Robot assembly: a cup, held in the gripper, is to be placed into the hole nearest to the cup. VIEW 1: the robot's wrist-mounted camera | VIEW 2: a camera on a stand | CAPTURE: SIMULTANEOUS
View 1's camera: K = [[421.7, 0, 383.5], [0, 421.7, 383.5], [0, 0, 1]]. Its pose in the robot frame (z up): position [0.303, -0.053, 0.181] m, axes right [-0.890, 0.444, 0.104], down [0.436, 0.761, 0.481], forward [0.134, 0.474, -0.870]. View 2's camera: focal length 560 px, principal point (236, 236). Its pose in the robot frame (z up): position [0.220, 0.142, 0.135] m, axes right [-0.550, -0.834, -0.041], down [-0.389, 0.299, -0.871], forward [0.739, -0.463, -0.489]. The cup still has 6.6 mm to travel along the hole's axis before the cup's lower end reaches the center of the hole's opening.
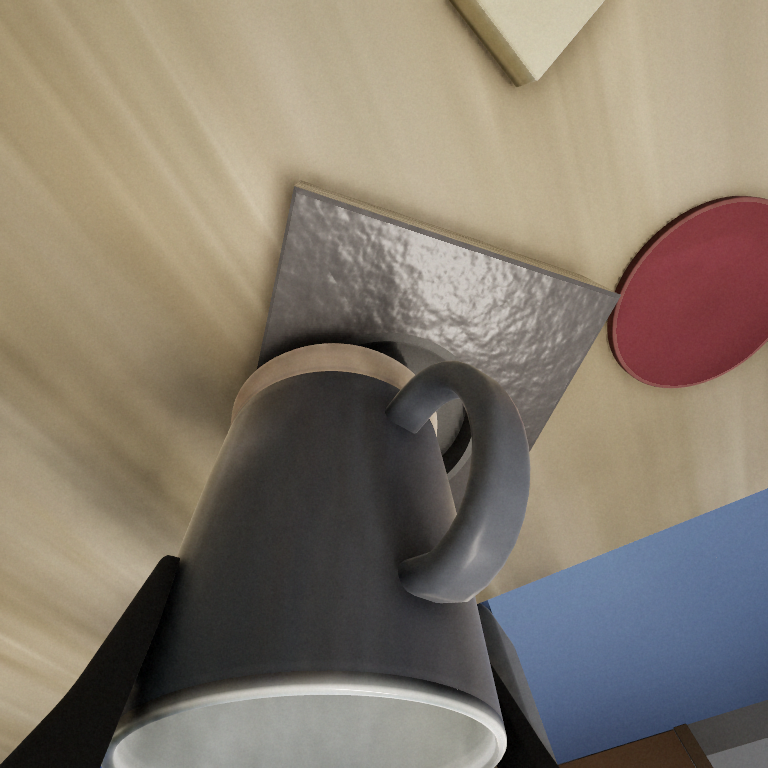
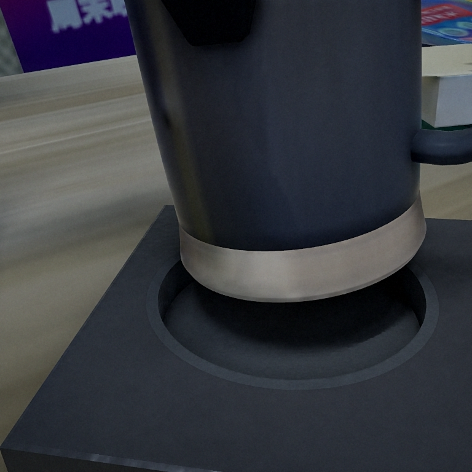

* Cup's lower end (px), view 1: (336, 427)
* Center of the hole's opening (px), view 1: (381, 431)
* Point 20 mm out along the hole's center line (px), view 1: (386, 460)
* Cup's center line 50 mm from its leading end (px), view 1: (328, 535)
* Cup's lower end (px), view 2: (300, 239)
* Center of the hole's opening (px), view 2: (288, 288)
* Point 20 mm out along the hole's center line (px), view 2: (289, 234)
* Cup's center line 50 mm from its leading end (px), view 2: (280, 96)
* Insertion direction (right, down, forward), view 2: [0.04, 0.87, 0.49]
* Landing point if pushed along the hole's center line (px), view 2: (299, 256)
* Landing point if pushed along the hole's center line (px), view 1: (336, 418)
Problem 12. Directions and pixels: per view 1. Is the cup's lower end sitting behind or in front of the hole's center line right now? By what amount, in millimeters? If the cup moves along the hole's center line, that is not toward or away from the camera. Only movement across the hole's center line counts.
In front, 8.6 mm
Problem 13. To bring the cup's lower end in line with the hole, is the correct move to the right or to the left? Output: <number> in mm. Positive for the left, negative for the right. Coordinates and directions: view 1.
-18.5
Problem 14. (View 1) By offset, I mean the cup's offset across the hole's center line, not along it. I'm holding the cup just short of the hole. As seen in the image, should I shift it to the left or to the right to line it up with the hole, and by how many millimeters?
To the right, 18.5 mm
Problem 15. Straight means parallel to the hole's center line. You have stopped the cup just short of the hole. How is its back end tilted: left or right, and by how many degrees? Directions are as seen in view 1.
Left, 4°
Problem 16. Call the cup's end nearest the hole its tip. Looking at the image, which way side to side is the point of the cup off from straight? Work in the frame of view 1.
Right
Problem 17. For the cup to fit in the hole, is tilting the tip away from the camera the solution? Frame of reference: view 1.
Yes
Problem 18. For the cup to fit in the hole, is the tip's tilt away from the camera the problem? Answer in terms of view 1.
No
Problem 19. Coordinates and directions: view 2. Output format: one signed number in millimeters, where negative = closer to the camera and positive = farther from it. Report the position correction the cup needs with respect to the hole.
-20.1
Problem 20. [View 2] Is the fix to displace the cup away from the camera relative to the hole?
No
